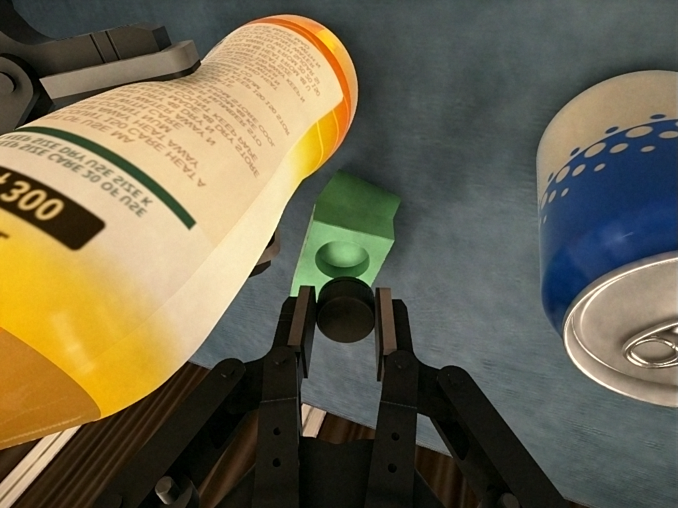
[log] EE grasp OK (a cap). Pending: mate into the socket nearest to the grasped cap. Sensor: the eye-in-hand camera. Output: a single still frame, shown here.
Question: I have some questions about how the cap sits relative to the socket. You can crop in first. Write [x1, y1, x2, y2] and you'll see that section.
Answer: [280, 210, 420, 350]
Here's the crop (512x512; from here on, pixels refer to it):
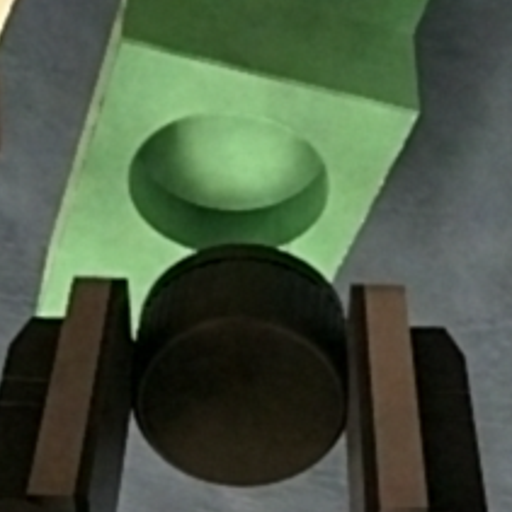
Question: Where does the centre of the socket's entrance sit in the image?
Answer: x=228, y=187
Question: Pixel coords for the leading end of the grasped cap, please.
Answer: x=242, y=330
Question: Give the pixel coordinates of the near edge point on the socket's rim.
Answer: x=231, y=111
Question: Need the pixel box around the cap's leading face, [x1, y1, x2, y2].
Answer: [138, 242, 345, 411]
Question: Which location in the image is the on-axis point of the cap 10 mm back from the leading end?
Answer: x=241, y=373
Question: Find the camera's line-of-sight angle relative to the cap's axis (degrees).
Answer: 35
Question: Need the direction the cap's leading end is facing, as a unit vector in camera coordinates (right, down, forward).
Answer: [0.02, -0.47, 0.88]
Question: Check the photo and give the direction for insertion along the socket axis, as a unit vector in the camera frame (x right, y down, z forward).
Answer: [0.05, -0.68, 0.73]
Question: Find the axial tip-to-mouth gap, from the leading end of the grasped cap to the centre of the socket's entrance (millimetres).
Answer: 26.9
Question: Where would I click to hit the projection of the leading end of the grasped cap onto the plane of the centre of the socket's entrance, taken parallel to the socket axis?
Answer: x=249, y=195
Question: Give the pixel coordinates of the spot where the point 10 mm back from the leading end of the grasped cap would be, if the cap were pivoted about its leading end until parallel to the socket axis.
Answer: x=239, y=387
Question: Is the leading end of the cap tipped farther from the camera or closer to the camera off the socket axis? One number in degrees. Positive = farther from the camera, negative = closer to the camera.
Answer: 15
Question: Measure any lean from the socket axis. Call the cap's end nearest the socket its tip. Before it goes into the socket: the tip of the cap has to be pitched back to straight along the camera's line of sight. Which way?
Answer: Toward the lens
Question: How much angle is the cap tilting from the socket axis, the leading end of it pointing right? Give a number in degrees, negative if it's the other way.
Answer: -1
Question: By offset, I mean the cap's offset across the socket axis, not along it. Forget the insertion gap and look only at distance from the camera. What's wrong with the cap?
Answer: Too far from the camera.
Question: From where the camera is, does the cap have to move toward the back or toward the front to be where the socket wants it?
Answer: front
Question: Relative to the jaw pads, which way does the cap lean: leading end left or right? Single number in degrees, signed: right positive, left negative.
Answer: -2
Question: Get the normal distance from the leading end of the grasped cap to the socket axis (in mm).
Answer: 3.6
